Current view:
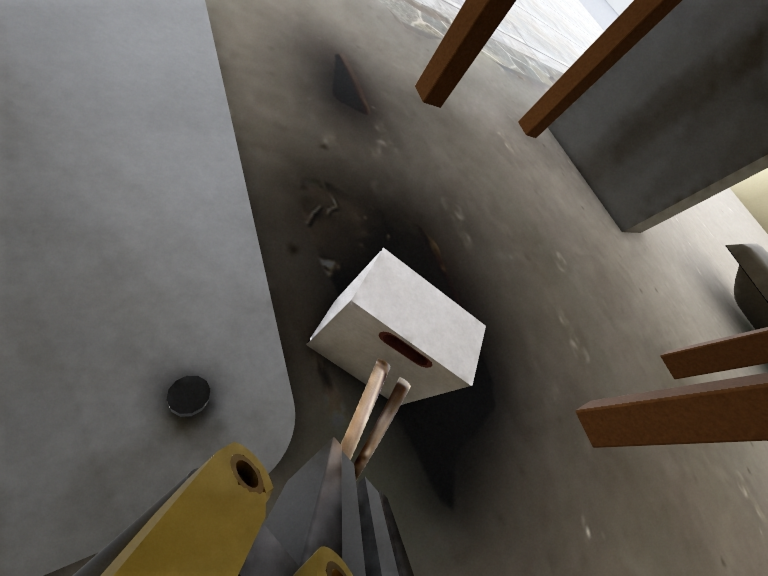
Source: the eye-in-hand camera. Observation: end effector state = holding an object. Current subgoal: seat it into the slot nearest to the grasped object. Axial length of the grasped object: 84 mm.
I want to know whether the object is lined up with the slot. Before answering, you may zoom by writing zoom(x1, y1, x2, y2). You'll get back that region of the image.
zoom(250, 300, 460, 510)
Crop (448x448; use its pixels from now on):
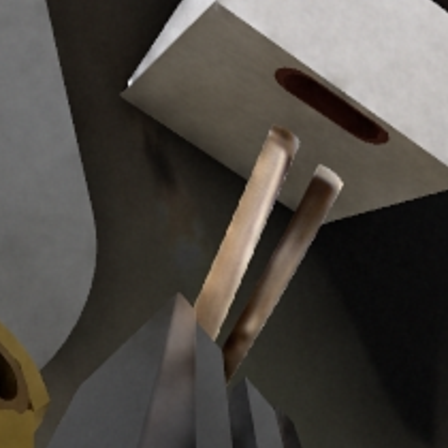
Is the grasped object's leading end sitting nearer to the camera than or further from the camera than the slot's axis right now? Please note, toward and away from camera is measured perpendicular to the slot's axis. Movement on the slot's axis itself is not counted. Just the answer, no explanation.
Further
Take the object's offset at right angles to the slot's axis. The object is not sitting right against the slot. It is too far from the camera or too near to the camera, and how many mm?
Too far from the camera, by 1.9 mm.
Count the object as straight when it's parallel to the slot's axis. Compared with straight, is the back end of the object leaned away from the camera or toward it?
Toward the camera
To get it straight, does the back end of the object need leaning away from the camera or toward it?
Away from the camera
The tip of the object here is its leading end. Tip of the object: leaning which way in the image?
Right
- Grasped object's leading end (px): [308, 152]
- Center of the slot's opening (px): [331, 107]
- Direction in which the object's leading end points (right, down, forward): [0.39, -0.57, 0.72]
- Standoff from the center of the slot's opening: 12.3 mm
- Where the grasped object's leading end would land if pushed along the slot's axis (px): [326, 109]
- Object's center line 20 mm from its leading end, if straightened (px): [275, 232]
